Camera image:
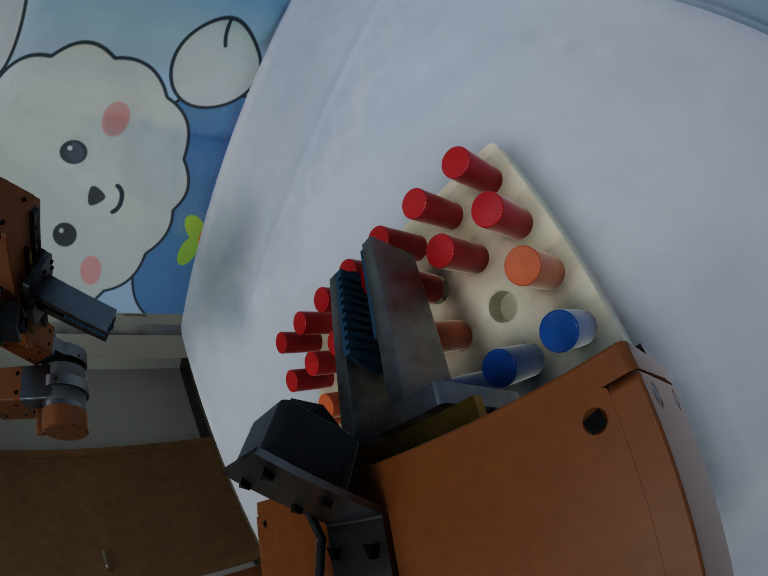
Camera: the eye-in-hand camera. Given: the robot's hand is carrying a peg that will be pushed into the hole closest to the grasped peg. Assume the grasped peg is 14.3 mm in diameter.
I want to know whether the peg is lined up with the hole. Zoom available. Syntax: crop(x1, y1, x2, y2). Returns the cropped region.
crop(400, 240, 500, 340)
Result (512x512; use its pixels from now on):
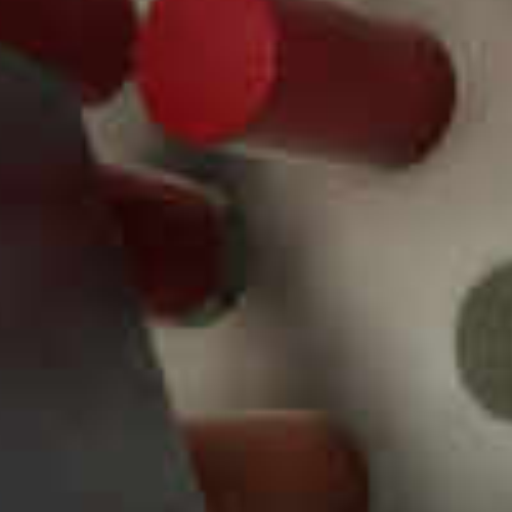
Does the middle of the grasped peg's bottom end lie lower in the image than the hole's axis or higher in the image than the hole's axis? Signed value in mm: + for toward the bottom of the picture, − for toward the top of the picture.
-0.1
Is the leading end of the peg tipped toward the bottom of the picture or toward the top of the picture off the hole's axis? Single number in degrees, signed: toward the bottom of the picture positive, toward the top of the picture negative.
+3.9
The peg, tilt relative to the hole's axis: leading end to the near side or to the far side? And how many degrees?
Near side, 2.9°
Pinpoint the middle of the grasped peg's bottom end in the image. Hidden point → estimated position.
[169, 252]
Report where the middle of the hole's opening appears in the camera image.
[190, 255]
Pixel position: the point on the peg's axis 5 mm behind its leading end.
[135, 245]
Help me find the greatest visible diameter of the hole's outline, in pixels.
144 px
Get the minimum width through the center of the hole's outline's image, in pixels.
113 px
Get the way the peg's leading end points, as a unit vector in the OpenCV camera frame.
[0.73, 0.12, 0.67]
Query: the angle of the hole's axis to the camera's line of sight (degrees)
36.9°
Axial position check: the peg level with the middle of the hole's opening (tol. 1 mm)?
No
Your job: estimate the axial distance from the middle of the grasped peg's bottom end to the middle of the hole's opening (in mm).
3.7 mm
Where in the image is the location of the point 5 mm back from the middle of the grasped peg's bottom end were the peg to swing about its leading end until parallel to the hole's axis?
[137, 249]
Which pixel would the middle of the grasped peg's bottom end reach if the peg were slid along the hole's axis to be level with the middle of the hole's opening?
[192, 254]
